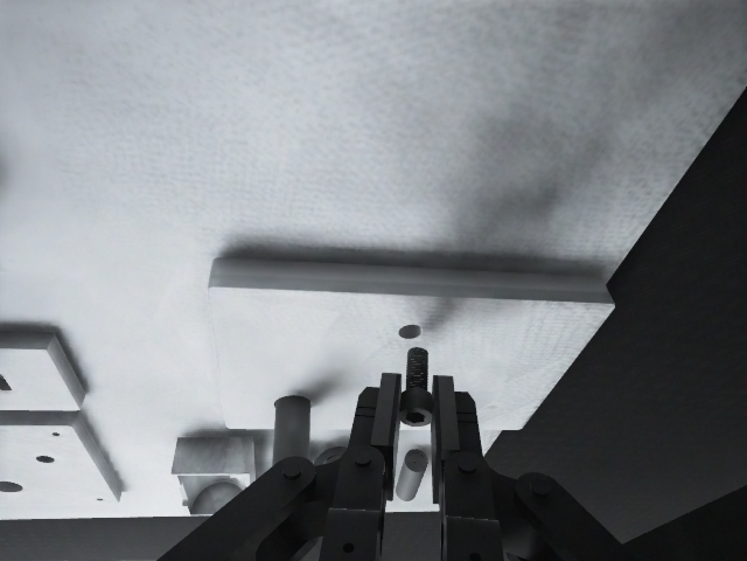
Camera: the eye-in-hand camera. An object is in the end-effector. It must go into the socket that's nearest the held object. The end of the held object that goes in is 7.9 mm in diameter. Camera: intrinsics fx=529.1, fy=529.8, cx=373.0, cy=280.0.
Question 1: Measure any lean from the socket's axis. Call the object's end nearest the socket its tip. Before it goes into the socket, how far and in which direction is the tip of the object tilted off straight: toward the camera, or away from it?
5.3° away from the camera
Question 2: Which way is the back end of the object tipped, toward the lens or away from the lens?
Toward the lens
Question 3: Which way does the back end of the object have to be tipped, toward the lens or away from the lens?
Away from the lens
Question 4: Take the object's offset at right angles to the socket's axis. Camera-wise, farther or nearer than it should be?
Farther
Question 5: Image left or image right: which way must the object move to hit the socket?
Image left
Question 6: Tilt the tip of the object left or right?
Left
